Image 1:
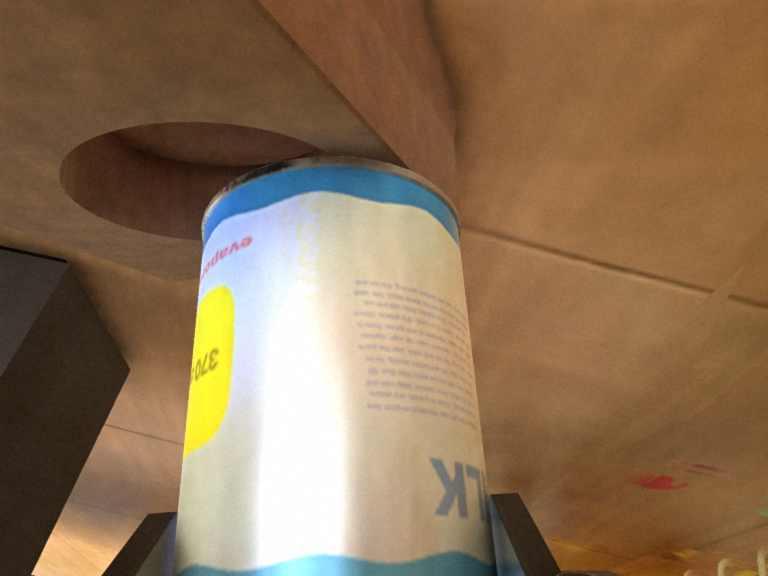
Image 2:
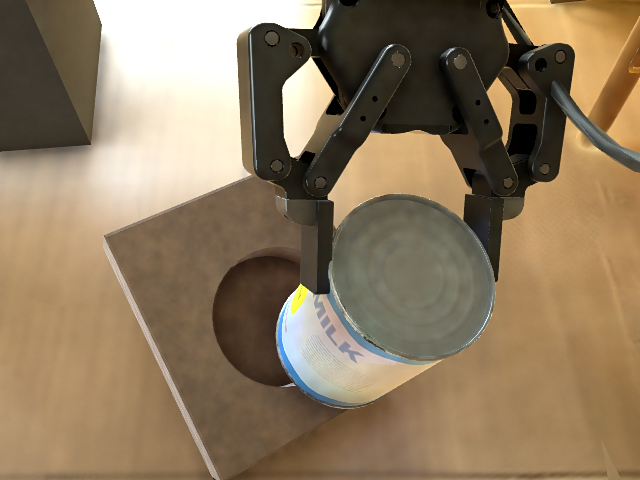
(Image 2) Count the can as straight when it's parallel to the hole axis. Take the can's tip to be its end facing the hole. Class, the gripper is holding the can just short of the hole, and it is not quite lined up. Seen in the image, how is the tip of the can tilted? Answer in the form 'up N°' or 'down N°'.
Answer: down 12°
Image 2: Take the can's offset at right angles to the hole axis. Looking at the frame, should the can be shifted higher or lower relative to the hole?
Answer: Higher
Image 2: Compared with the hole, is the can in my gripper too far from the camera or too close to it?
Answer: It's too far from the camera.
